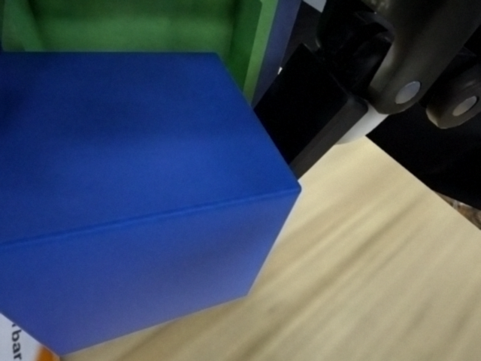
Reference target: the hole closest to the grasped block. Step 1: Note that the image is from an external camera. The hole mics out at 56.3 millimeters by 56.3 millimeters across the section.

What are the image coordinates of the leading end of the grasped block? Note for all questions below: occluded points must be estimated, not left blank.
[130, 131]

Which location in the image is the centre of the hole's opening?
[154, 96]

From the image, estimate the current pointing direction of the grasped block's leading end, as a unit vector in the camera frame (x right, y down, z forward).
[-0.35, -0.73, 0.58]

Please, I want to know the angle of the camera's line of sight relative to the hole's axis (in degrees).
38 degrees

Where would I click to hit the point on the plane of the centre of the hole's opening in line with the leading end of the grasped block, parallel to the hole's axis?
[129, 123]

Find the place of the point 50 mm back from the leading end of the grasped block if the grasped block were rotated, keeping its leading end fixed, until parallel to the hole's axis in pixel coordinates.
[150, 292]

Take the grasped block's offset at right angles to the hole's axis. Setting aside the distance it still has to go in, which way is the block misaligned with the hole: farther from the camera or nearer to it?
Farther

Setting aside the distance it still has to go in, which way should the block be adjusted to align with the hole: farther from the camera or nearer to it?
Nearer

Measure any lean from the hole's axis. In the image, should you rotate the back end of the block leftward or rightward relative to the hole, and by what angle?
Leftward, 3°

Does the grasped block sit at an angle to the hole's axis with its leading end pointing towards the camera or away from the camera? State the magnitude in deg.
Away, 4 degrees
